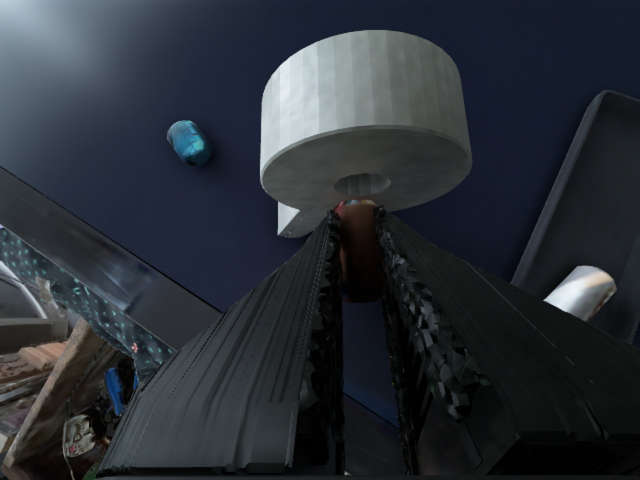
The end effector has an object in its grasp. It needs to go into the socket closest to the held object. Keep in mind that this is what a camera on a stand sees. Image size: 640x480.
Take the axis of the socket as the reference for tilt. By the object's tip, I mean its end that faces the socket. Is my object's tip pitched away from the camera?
No.

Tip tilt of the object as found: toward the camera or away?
As found, the tip is tilted 11° toward the camera.

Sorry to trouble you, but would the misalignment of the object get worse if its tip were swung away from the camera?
No

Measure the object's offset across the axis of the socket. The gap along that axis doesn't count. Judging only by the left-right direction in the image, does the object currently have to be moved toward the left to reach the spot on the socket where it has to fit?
No

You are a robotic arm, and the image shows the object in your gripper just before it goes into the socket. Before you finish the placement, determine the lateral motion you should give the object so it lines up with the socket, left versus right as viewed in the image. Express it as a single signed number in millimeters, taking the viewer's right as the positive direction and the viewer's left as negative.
+2.6 mm

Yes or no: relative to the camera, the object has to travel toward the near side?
Yes

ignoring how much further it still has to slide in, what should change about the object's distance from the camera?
make it closer

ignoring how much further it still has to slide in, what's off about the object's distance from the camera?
it's too far
